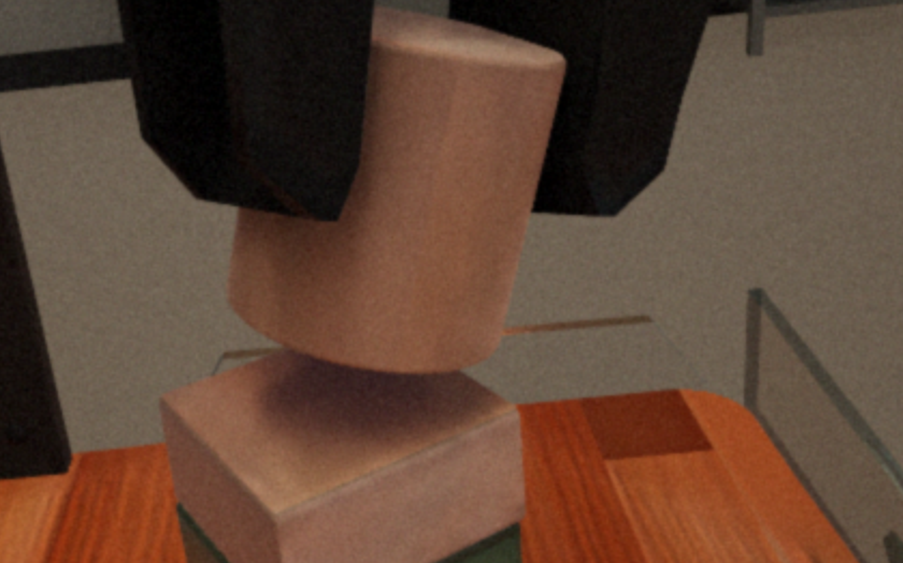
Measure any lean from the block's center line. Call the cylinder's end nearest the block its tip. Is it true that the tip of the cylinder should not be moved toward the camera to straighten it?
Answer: Yes
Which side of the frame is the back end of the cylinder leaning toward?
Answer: Right
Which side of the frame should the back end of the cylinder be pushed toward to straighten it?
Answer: Left
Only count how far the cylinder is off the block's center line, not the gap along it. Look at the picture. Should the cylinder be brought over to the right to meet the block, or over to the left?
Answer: left
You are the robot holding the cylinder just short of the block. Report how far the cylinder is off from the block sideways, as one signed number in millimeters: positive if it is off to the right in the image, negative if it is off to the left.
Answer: +4.4 mm
